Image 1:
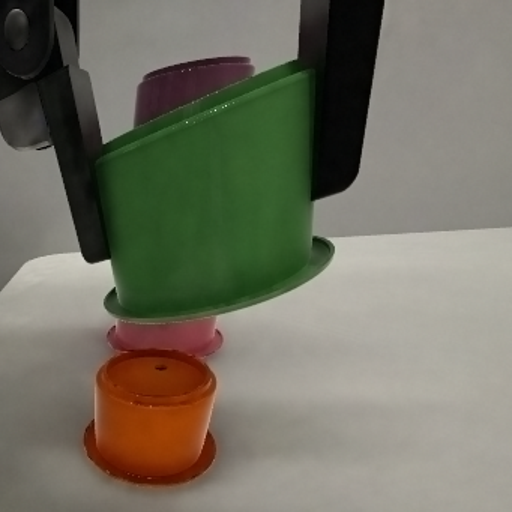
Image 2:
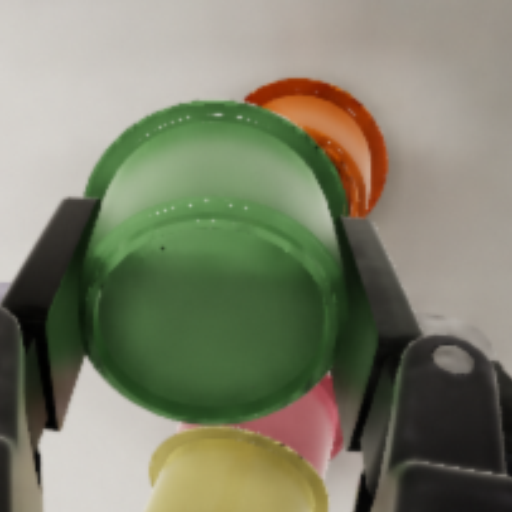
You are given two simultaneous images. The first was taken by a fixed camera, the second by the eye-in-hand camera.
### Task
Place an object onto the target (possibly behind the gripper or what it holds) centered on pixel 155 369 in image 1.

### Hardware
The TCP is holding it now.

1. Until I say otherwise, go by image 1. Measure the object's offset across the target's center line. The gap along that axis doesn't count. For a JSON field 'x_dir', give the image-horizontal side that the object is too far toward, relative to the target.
right
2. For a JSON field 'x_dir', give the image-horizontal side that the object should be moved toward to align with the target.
left
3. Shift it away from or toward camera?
Away
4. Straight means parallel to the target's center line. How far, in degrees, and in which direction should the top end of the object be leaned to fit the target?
14° to the right
